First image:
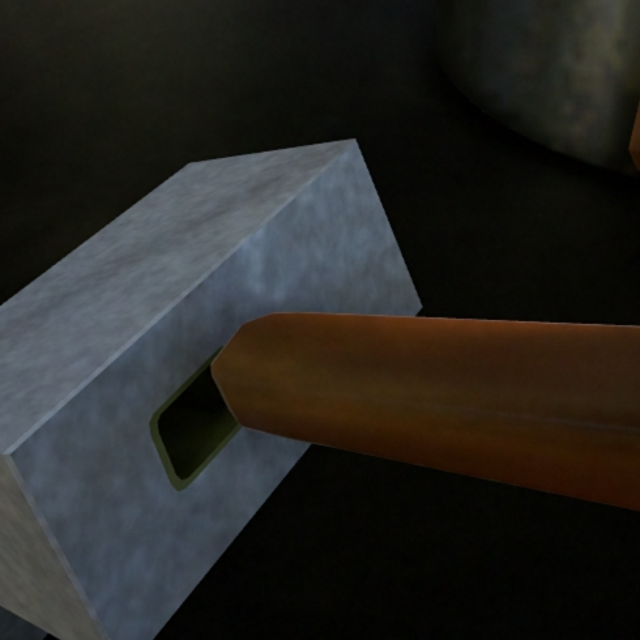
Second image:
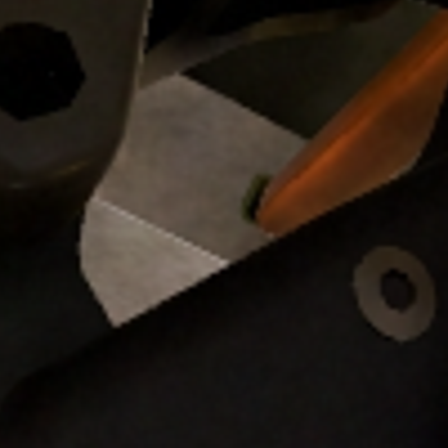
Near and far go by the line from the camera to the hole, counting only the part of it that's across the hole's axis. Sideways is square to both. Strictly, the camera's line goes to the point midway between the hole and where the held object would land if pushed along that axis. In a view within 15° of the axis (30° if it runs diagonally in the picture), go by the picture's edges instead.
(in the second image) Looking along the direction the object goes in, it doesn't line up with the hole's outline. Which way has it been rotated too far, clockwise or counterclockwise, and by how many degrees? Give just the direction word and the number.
counterclockwise 6
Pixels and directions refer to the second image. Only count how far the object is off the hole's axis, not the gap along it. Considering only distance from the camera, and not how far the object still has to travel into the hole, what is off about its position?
It is too close to the camera
